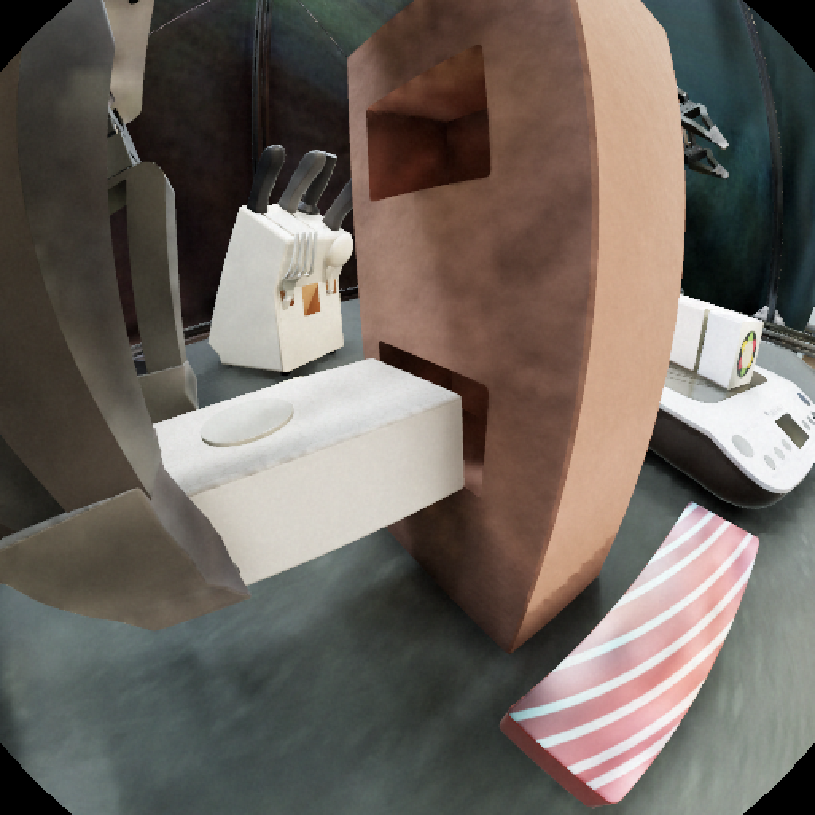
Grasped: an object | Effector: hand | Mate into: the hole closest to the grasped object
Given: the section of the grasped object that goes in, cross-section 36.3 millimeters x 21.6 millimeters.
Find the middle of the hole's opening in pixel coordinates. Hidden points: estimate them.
(424, 411)
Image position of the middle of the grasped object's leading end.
(414, 415)
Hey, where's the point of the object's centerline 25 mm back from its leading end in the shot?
(313, 452)
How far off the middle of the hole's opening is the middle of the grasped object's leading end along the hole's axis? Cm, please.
0.1 cm
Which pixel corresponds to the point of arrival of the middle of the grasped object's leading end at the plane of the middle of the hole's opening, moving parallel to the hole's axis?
(419, 414)
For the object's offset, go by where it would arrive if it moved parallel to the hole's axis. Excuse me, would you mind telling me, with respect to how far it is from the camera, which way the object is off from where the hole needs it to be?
Too far from the camera
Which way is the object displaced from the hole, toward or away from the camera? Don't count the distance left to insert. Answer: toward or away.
away
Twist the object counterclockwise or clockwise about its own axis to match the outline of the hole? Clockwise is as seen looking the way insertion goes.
clockwise
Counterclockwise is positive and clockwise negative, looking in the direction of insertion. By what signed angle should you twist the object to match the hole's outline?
-3.2°
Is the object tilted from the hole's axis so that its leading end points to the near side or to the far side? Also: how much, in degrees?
1.3 degrees to the near side
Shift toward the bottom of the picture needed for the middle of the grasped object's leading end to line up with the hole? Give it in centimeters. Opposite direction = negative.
0.0
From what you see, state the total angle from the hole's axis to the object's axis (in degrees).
1.8
